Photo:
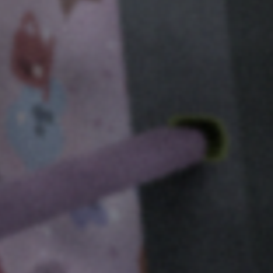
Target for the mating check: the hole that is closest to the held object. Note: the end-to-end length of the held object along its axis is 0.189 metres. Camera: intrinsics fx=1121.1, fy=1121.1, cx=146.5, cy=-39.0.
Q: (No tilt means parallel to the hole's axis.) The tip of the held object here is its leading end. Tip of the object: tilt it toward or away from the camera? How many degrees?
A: Toward, 5°

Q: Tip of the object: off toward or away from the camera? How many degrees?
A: Away, 5°

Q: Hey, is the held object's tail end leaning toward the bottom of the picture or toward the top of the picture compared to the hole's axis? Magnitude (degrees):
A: Down, 1°

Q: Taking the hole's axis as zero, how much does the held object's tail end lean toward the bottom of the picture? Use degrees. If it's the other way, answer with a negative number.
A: 1

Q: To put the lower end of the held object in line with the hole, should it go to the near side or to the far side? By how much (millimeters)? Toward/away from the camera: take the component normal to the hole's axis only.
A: Near side, 1.9 mm

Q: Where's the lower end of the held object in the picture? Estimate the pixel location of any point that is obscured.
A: [185, 142]

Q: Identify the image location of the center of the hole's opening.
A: [196, 138]

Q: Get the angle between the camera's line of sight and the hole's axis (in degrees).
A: 44°

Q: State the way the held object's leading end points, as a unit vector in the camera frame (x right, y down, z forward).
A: [0.63, -0.09, 0.77]

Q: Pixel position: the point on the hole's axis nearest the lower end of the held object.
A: [191, 139]

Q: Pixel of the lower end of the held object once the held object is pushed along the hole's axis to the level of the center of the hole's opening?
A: [191, 140]
